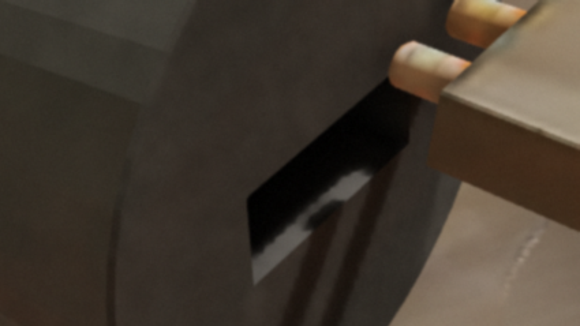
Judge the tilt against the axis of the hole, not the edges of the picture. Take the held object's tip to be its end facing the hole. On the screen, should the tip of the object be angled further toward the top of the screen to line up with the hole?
No
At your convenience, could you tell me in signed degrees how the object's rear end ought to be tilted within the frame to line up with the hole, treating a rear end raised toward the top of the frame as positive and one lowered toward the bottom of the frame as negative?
+5°
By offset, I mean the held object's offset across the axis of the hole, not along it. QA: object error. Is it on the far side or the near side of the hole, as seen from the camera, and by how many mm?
Far side, 12.2 mm
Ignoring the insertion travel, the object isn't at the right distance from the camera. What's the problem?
It's too far from the camera.
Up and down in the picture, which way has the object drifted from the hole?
Up
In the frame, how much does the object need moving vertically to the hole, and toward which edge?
27.0 mm, toward the bottom edge
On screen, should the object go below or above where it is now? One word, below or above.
below
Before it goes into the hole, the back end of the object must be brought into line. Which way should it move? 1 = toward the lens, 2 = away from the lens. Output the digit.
1
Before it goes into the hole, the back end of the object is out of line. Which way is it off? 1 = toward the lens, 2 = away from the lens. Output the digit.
2
